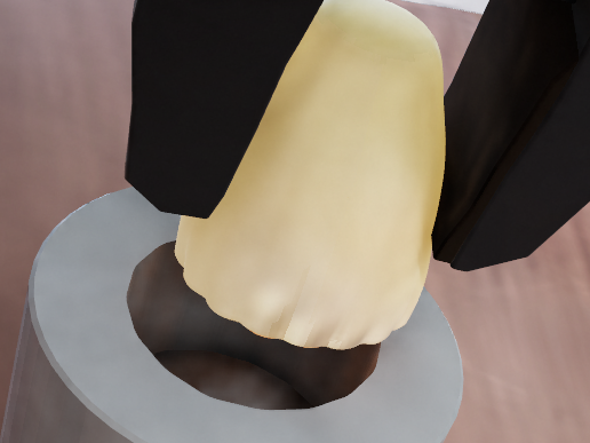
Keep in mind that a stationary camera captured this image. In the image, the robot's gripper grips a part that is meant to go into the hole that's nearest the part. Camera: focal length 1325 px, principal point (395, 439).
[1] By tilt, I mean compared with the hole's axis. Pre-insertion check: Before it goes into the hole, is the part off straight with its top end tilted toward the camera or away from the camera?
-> Its top end is tilted 6° away from the camera.
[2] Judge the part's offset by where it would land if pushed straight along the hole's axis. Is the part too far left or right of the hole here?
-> right
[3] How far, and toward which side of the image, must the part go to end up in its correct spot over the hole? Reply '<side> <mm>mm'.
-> left 3mm
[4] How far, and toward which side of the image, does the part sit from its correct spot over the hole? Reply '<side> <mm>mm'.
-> right 3mm
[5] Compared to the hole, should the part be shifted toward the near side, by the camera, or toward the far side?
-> Toward the near side, 5 mm.
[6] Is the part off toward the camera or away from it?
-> away
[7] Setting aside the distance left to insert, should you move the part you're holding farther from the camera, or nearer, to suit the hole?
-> Nearer
